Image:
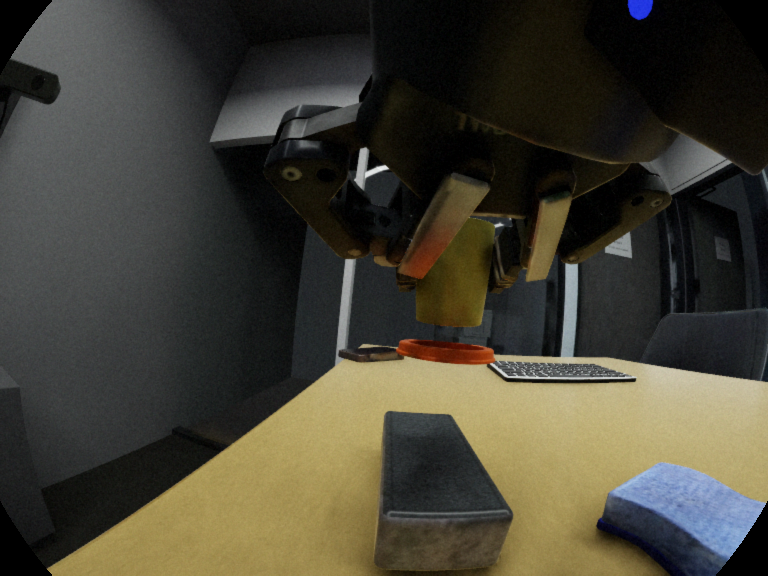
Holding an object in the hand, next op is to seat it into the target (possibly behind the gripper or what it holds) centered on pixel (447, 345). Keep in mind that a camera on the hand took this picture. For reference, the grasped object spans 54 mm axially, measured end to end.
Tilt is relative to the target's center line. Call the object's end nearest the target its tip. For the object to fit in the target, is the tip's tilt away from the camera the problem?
Yes
